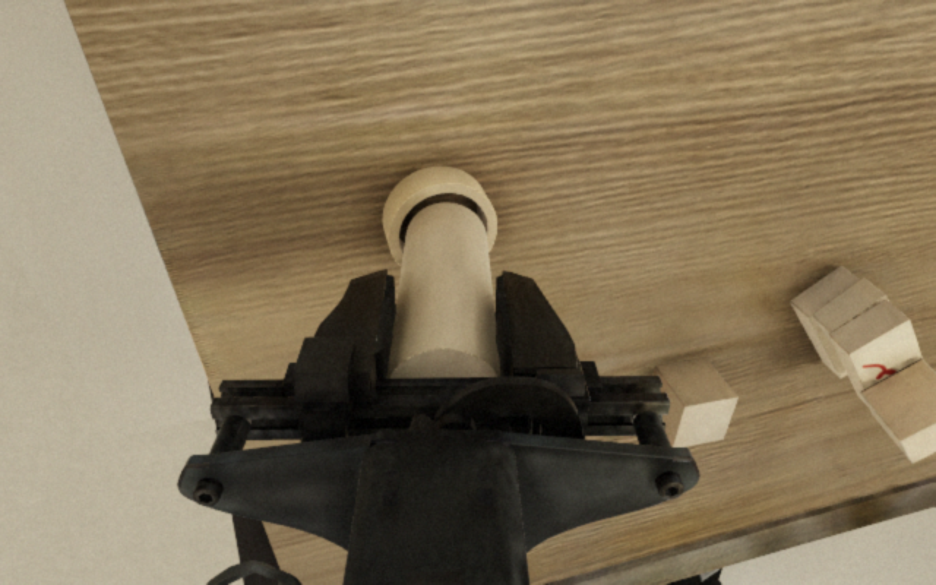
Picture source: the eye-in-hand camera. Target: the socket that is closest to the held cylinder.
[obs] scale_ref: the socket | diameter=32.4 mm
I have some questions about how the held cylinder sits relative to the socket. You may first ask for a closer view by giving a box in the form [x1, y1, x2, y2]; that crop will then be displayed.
[250, 110, 620, 480]
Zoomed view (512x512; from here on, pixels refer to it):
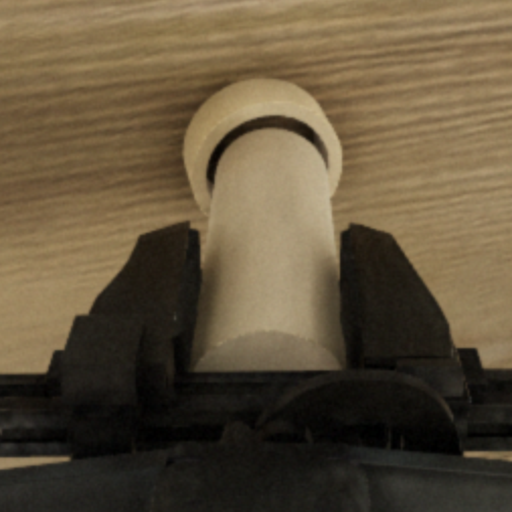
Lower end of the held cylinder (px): (271, 180)
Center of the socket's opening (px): (268, 172)
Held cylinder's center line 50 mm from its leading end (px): (270, 280)
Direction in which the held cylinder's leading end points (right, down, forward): [-0.02, -0.49, 0.87]
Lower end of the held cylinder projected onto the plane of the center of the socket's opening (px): (268, 172)
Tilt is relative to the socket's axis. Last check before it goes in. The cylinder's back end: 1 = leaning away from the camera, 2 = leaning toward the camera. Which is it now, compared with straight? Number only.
2
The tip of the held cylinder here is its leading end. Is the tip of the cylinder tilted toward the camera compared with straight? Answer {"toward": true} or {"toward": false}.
{"toward": false}
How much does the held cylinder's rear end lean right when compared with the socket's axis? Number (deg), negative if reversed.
-10
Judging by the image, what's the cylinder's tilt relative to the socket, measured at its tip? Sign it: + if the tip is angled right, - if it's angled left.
10°
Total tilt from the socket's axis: 14 degrees
